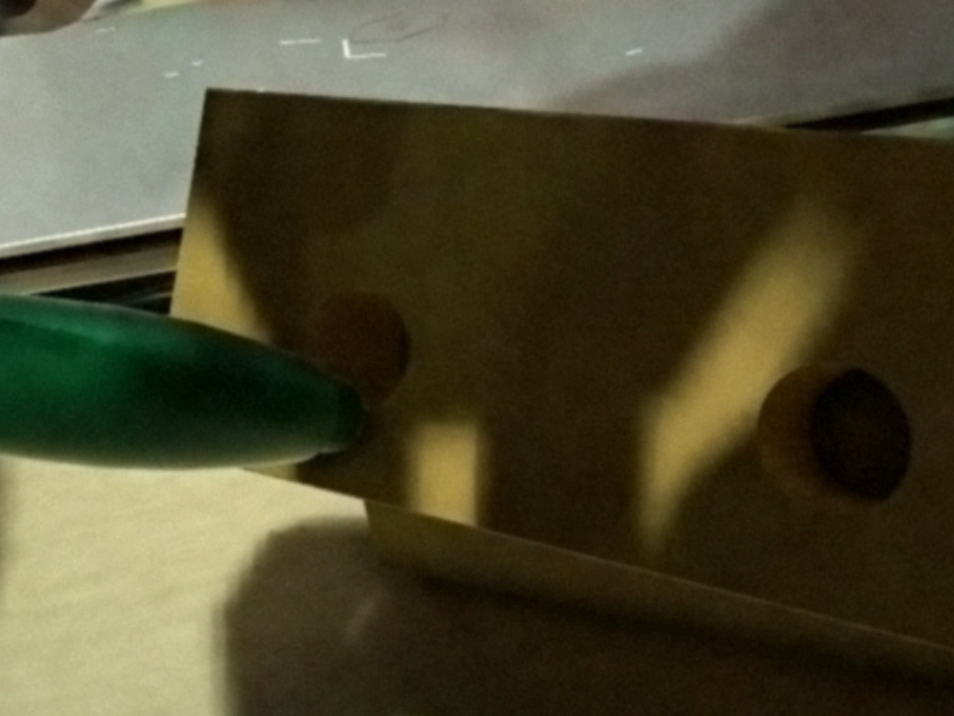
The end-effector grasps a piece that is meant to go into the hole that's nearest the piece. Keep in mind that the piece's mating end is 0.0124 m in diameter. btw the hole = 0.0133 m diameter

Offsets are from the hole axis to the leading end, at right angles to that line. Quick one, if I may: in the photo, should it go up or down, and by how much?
Up, 7 mm

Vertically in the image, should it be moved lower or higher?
Higher

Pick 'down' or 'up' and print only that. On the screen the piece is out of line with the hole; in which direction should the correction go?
up

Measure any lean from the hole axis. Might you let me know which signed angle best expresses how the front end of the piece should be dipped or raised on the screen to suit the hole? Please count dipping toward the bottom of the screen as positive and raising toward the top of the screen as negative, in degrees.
-4°

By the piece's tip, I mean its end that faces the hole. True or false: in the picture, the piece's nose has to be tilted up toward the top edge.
True
